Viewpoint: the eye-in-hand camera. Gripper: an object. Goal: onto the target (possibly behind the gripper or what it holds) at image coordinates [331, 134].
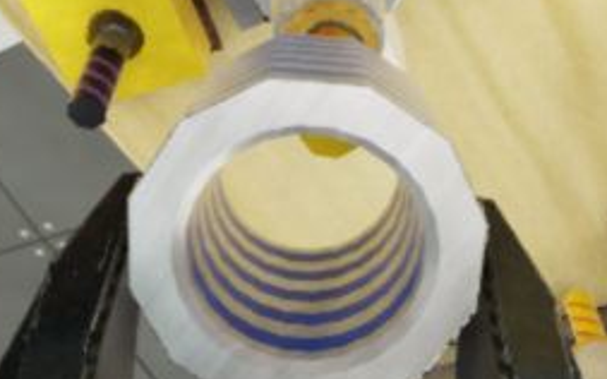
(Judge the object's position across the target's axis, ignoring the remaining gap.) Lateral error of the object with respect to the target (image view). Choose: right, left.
Left

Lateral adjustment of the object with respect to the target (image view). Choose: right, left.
Right

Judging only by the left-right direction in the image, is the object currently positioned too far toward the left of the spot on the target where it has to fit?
Yes

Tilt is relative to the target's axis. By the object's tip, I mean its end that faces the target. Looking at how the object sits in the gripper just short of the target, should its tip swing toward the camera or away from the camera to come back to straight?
Its tip should swing 21° toward the camera.

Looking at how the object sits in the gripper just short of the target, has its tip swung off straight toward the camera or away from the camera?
Its tip has swung 21° away from the camera.

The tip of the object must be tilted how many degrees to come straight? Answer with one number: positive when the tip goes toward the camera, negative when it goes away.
+21°
